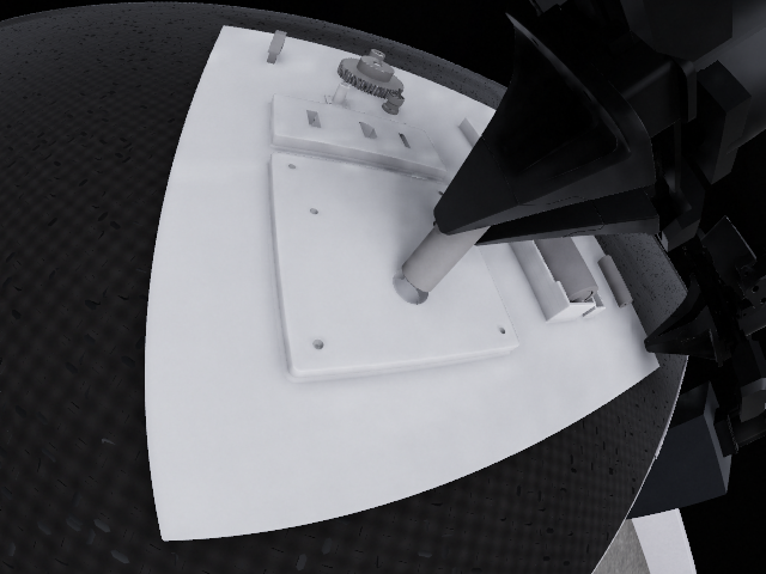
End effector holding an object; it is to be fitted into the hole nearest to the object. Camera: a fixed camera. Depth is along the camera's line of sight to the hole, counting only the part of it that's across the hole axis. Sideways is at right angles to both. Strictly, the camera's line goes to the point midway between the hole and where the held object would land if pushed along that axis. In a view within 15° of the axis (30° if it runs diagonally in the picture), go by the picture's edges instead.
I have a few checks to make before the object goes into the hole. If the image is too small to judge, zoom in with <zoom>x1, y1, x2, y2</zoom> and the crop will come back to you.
<zoom>340, 240, 460, 360</zoom>
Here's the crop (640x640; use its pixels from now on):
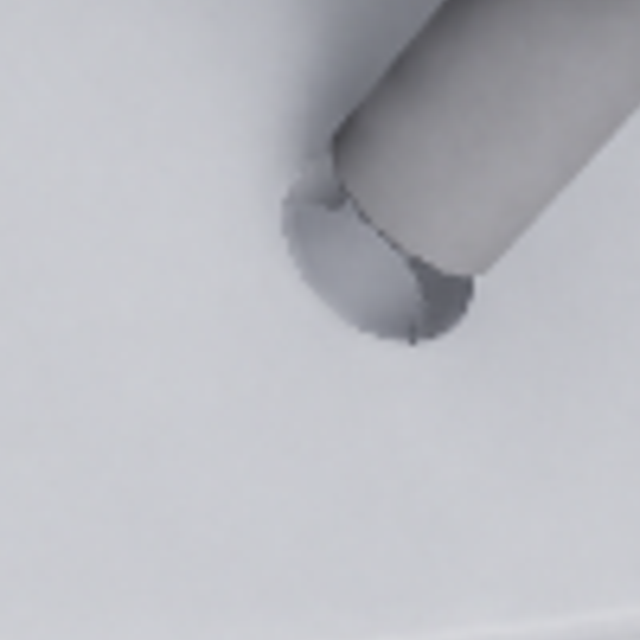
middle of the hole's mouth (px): [381, 245]
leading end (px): [410, 202]
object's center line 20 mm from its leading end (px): [573, 16]
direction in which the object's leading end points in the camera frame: [-0.55, 0.67, 0.50]
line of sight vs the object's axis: 65°
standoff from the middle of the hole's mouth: 5.4 mm
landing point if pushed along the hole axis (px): [376, 239]
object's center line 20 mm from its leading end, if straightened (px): [552, 48]

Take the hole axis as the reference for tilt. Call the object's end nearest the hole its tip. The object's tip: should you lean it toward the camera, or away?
away

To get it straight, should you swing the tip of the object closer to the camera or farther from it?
farther
